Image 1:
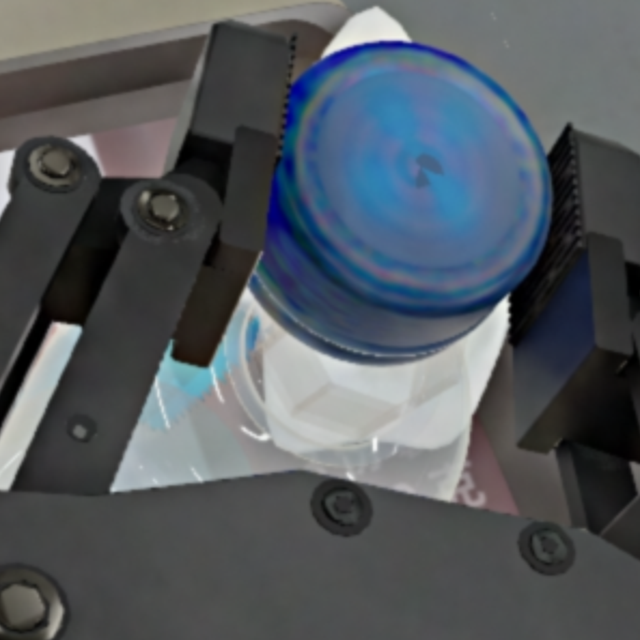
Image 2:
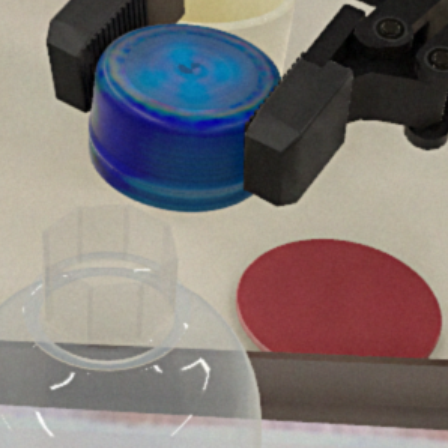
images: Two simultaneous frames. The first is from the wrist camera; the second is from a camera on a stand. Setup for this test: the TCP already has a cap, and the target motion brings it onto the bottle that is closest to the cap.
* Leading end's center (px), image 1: (365, 232)
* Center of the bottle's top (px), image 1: (382, 317)
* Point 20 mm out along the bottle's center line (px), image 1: (450, 265)
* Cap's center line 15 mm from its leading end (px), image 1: (413, 175)
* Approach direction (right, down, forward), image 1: [-0.42, 0.39, 0.82]
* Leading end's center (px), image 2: (180, 153)
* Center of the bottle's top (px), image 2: (109, 245)
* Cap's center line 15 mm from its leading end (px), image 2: (190, 80)
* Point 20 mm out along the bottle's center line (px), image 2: (111, 157)
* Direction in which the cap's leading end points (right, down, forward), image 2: [-0.12, 0.79, 0.60]
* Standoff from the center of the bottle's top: 25.3 mm
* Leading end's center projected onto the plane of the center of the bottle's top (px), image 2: (172, 266)
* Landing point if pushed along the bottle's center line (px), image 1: (287, 303)
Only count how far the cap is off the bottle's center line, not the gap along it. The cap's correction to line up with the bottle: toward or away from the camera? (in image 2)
Away
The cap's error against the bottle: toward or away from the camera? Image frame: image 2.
Toward
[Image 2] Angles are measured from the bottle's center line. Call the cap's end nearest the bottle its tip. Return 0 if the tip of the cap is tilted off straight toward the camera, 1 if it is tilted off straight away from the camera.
1
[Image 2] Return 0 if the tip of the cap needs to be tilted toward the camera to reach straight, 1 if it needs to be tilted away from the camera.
0
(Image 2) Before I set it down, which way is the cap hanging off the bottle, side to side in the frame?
Right
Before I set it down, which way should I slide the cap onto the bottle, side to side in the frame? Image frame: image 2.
Left
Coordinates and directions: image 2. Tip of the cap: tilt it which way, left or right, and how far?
3° to the right
